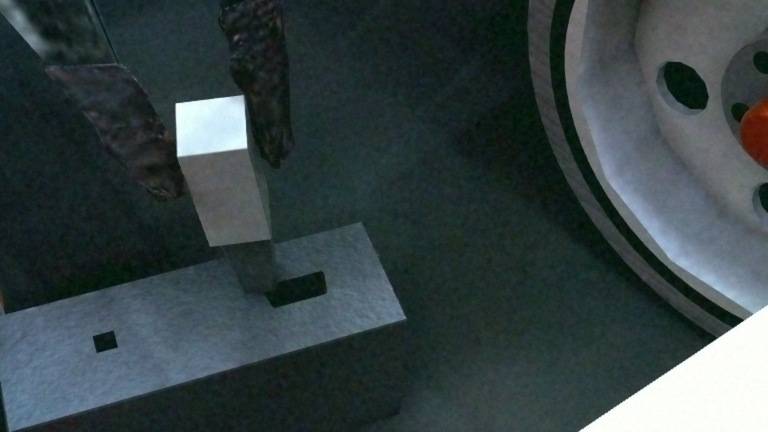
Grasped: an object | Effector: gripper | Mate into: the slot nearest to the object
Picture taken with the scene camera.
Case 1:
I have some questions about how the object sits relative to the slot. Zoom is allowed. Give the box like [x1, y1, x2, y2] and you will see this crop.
[110, 110, 350, 350]
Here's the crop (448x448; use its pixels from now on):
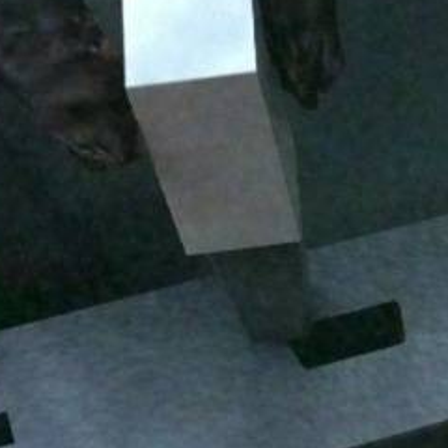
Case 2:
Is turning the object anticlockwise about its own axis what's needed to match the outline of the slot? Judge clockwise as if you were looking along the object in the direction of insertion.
yes
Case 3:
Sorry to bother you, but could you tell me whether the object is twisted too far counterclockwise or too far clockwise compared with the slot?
Clockwise
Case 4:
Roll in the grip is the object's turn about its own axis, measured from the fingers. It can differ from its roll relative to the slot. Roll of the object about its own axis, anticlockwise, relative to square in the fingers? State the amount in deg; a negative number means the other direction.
-15
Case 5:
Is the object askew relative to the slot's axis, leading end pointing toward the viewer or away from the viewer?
away
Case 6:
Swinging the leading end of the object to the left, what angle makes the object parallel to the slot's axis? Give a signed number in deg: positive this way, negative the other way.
5
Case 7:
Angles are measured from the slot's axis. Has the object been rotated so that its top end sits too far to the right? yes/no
no
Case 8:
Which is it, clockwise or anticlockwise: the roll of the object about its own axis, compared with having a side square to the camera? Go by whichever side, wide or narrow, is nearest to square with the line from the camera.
clockwise
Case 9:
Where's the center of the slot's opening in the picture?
(347,335)
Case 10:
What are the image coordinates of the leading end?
(281,329)
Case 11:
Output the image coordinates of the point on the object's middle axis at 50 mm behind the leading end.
(215,115)
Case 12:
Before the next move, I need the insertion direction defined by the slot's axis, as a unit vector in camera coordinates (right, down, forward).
[-0.04, 0.64, 0.77]
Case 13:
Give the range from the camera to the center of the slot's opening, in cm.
26.4 cm
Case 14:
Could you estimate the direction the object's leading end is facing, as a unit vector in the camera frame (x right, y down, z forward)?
[0.04, 0.50, 0.87]
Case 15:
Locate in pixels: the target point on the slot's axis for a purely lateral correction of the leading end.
(347,325)
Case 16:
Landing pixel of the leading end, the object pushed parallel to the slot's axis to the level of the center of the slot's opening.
(282,340)
